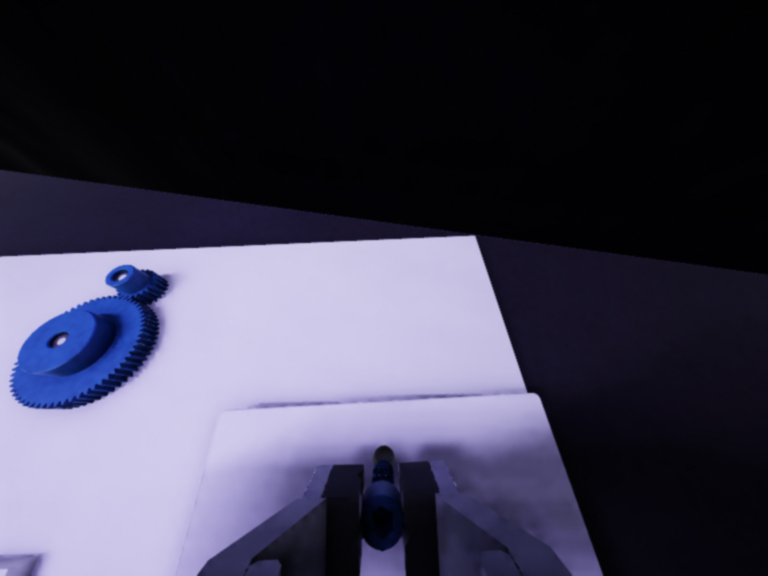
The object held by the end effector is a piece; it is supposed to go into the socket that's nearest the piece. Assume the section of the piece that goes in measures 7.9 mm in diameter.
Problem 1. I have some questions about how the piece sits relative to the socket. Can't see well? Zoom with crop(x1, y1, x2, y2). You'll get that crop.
crop(330, 420, 430, 520)
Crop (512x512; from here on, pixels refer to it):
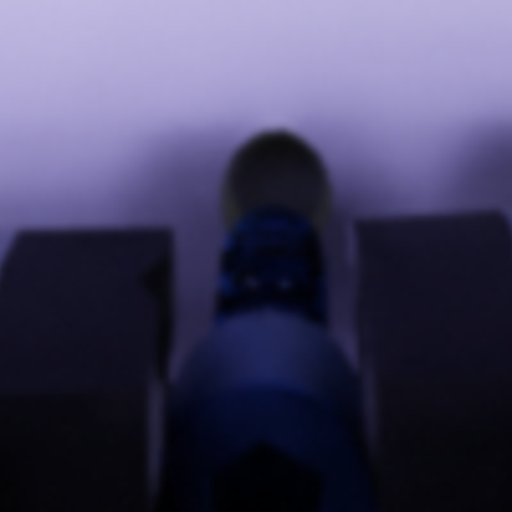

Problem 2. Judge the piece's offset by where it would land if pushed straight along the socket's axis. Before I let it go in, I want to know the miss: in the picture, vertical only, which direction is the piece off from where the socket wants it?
Down
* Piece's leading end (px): (273, 262)

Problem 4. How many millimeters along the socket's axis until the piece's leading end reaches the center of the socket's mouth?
Unclear when looking along the axis: roughly 1 to 14 mm. A look from the side would help.

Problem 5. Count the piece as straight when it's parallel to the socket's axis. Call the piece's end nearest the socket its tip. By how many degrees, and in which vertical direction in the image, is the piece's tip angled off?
13.7° up

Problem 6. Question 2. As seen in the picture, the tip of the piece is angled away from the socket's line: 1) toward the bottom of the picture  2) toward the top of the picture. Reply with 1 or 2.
2
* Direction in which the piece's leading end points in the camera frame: [0.01, 0.28, 0.96]
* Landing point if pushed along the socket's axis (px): (274, 248)
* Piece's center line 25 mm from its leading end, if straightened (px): (268, 350)

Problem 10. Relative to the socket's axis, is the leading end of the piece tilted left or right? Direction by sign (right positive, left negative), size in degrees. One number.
0.3
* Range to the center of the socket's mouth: 12.0 cm
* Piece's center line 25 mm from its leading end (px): (266, 485)
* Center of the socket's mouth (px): (276, 196)
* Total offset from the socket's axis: 3.4 mm
